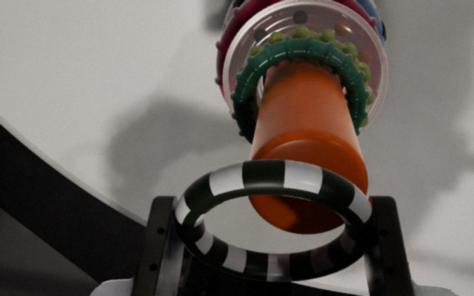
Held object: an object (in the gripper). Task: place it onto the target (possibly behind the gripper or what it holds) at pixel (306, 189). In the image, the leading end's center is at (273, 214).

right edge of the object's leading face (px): (368, 217)
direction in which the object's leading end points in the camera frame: [0.08, -0.75, 0.65]
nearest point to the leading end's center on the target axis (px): (307, 210)
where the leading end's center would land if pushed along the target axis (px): (275, 194)

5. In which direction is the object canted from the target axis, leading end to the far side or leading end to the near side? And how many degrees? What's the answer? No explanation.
21° to the near side

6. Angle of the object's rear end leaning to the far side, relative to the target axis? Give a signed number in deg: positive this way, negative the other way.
21

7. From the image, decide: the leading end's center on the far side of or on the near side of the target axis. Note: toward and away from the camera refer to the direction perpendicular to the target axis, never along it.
far side

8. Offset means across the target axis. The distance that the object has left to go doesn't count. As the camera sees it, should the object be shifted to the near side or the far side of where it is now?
the near side
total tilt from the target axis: 21°
